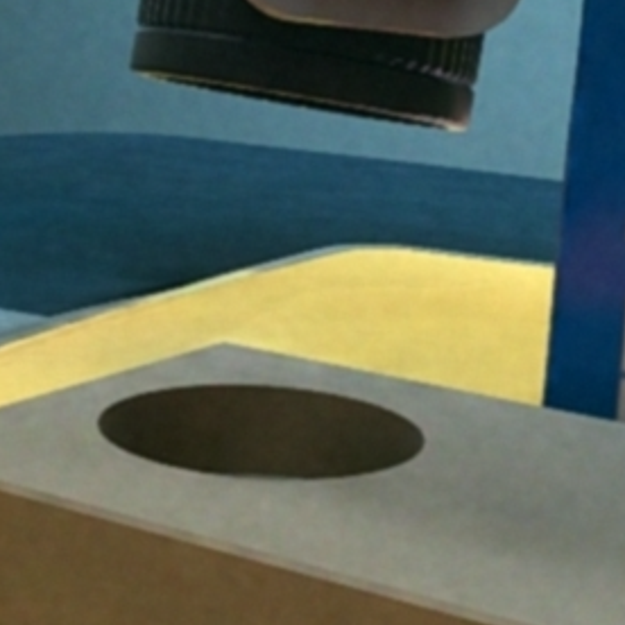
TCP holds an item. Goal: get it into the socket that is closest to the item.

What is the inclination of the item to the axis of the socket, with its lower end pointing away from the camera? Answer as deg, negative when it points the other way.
-5
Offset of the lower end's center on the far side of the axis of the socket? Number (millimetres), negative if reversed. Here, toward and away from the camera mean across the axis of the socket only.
-11.3
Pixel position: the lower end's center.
(300, 102)
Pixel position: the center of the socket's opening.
(263, 426)
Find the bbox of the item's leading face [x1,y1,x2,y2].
[129, 71, 467, 131]
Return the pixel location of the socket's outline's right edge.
(424, 437)
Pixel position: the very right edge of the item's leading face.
(466, 131)
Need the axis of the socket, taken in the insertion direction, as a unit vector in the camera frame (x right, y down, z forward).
[-0.09, 0.99, 0.14]
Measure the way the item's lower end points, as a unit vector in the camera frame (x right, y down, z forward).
[-0.17, 0.98, 0.05]
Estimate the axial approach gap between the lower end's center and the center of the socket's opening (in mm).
33.1
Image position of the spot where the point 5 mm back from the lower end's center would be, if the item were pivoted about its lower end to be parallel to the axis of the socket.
(304, 45)
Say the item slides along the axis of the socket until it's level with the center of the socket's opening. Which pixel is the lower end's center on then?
(272, 462)
